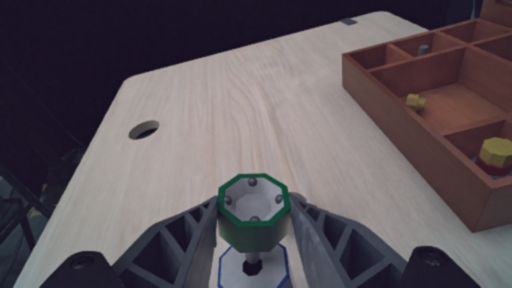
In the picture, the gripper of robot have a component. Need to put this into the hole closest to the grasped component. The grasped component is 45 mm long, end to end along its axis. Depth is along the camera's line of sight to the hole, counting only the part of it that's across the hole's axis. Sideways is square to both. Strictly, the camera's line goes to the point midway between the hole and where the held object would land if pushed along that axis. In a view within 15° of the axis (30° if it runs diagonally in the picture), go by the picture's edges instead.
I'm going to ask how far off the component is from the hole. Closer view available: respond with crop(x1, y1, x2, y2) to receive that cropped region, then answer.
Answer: crop(200, 188, 300, 288)
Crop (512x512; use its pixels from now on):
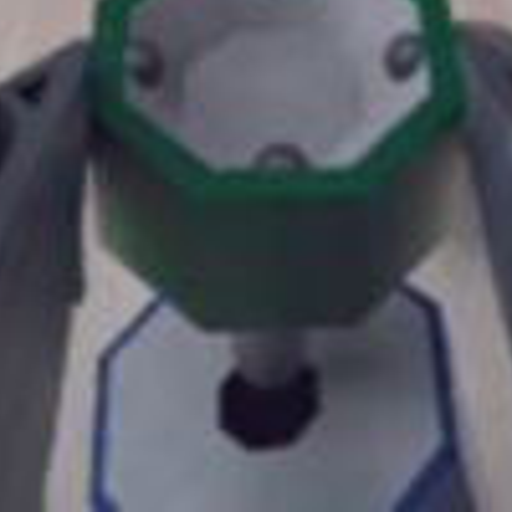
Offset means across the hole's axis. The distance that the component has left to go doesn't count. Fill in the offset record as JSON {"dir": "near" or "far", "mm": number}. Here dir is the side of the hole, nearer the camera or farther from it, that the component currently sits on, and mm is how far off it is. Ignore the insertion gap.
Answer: {"dir": "far", "mm": 2.6}
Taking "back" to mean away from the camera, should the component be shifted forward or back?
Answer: forward
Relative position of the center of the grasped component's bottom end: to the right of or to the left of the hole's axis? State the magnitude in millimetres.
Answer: 1.2 mm right
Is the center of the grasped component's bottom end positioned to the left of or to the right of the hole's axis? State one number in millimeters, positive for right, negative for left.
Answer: +1.2
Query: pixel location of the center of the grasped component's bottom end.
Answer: [268, 364]
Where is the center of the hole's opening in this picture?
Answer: [269, 398]
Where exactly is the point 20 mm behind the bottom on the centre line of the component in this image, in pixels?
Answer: [271, 238]
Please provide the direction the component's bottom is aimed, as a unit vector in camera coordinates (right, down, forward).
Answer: [-0.02, 0.81, 0.58]
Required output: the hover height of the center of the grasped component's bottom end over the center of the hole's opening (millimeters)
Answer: 1.3
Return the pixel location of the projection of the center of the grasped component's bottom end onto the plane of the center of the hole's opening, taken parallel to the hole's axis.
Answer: [271, 371]
